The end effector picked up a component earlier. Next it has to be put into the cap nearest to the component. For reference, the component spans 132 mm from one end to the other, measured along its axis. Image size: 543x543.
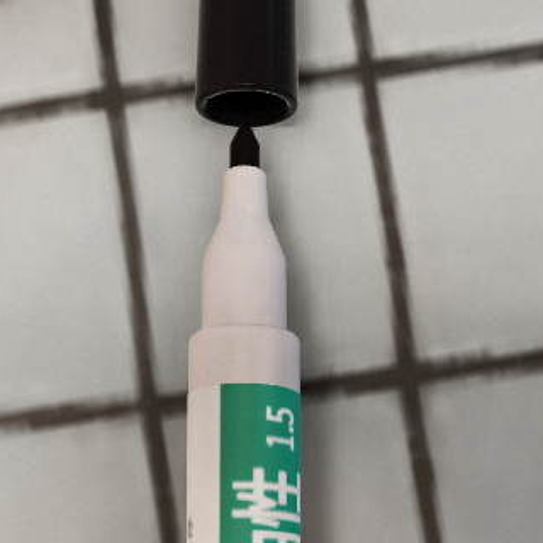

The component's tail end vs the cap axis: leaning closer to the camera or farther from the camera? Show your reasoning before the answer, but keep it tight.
If it were straight, the component would be seen about 68° from end-on
It's seen about 64° from end-on
Its tail end leans 68 - 64 = 4° closer to the camera, so its leading end points farther from the camera
Answer: closer
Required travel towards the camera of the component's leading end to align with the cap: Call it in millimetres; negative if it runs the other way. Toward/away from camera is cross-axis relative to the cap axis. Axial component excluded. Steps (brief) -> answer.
Leading end at [244, 126], cap at [246, 108]
Gap along the axis ≈ 3.8 mm
Pushed straight in, it lands at [245, 100]
Its miss has a component of 7.8 px closer to the camera
Scale that way ≈ 2.84 px/mm
Offset = 7.8 / 2.84 = 2.7 mm
Answer: -2.7
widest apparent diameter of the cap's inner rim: 82 px
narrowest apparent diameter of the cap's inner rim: 33 px
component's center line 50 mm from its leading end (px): [244, 472]
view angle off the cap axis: 67°
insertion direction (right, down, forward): [0.01, -0.99, 0.10]
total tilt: 4°
